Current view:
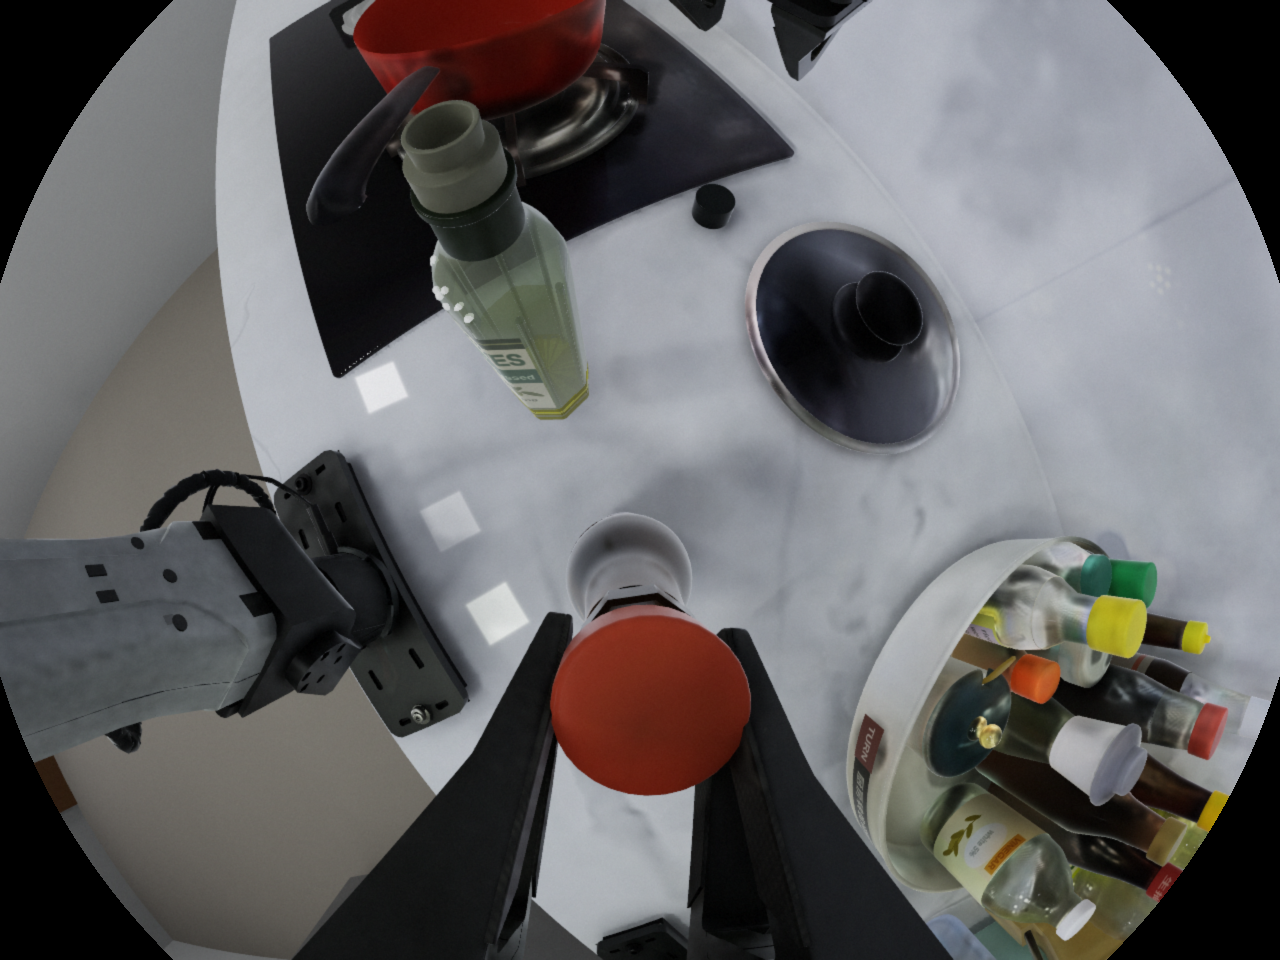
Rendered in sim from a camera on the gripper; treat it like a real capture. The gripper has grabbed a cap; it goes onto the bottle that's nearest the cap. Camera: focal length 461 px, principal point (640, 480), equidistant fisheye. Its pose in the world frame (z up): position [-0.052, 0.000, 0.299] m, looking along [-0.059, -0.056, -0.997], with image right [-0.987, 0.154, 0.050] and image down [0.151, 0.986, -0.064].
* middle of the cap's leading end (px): (644, 686)
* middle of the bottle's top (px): (641, 653)
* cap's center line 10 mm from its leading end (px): (651, 706)
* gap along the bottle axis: 11.0 mm
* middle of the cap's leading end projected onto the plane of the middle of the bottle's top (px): (641, 665)
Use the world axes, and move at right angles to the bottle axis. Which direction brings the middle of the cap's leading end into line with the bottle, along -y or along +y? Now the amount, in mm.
-y, 2.7 mm
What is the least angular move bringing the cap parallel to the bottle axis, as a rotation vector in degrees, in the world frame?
[-3, 3, 0]
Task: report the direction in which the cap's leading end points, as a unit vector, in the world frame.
[0.05, 0.05, -1.00]
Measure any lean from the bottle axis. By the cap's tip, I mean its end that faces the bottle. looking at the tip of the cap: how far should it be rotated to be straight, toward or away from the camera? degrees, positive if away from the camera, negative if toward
-3.1°
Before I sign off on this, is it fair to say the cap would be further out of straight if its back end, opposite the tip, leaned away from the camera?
No
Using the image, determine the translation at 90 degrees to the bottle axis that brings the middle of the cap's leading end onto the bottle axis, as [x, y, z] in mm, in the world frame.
[-0.4, -2.7, 0.0]
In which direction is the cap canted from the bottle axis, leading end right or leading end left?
left
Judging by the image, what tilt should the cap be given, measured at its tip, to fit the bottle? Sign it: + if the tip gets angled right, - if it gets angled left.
2.8°
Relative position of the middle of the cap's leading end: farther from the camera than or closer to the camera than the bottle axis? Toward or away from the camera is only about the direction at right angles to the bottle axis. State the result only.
farther
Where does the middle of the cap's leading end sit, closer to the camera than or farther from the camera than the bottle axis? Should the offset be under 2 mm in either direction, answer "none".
farther
